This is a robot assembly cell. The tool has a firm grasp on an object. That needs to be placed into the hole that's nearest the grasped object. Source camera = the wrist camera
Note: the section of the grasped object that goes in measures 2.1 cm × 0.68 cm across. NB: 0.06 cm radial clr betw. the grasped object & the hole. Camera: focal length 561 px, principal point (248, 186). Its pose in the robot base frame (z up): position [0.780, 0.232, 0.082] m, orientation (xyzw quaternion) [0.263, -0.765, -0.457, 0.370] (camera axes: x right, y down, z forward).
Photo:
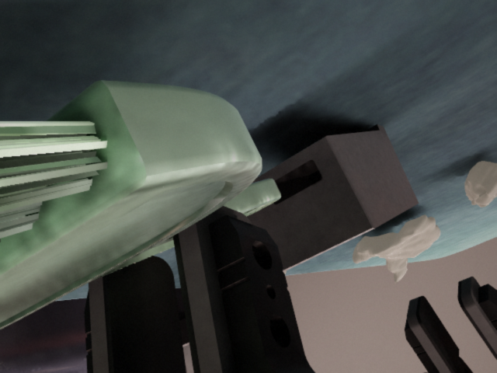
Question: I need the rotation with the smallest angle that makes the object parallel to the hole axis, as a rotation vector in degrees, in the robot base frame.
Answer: [-1, 3, 3]
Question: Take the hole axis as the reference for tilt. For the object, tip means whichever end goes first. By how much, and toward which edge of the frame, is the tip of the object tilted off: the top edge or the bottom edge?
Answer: 2° toward the top edge
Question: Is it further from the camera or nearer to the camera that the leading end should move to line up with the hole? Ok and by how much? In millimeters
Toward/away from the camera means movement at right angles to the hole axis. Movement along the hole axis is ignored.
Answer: Further, 1.4 mm
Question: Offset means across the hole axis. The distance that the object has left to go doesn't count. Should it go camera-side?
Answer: No.
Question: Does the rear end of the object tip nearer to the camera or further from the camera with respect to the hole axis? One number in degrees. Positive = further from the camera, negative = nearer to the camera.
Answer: -3
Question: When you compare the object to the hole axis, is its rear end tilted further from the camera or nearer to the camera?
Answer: Nearer
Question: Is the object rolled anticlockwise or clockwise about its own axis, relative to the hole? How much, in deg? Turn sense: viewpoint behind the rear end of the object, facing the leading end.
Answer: Clockwise, 1°
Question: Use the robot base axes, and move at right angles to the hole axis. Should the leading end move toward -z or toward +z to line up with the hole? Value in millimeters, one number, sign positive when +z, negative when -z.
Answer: -2.2
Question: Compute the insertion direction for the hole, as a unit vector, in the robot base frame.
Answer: [-0.98, 0.00, -0.20]
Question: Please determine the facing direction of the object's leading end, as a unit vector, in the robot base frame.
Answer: [-0.97, 0.05, -0.25]
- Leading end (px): (262, 196)
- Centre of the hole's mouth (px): (293, 182)
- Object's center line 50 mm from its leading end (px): (172, 229)
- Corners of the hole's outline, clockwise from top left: (265, 186), (312, 158), (323, 178), (274, 205)
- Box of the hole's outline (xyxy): [265, 158, 323, 205]
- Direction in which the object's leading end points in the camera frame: [0.46, -0.14, 0.88]
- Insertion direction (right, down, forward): [0.51, -0.12, 0.85]
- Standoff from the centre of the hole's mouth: 26.5 mm
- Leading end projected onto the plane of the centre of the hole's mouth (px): (298, 187)
